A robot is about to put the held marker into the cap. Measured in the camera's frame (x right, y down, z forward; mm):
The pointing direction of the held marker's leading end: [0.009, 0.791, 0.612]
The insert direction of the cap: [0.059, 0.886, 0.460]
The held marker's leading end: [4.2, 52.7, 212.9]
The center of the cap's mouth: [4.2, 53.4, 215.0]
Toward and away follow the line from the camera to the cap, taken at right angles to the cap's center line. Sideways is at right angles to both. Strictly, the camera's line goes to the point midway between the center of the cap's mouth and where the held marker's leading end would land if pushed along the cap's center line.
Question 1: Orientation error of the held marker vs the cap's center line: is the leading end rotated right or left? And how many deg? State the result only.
3 degrees left
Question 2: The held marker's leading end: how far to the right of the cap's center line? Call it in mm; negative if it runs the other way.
0.1
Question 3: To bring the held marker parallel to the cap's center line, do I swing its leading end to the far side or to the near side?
Near side
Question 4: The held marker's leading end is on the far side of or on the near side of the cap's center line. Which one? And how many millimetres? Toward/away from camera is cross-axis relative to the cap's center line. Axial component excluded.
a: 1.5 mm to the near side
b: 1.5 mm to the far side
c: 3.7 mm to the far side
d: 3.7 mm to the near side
a
